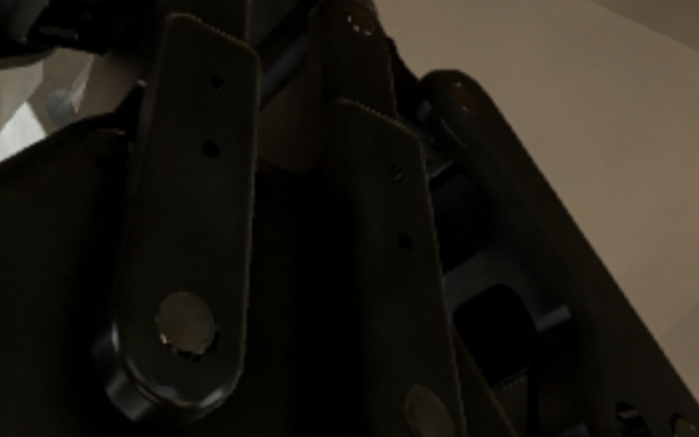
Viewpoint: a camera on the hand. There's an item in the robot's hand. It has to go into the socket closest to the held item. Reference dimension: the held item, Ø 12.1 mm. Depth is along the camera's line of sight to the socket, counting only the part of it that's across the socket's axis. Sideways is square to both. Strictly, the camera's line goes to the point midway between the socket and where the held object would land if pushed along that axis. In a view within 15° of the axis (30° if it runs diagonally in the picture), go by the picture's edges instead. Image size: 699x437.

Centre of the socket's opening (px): (69, 112)
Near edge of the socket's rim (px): (56, 126)
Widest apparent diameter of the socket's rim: 54 px
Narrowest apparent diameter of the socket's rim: 38 px
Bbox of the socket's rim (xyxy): [45, 89, 93, 135]
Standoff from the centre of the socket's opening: 7.0 mm
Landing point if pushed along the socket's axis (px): (77, 119)
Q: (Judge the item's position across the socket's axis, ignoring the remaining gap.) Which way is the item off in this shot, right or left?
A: It's off to the right.
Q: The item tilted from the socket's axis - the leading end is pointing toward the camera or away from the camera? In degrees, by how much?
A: 2° away
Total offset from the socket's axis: 2.5 mm
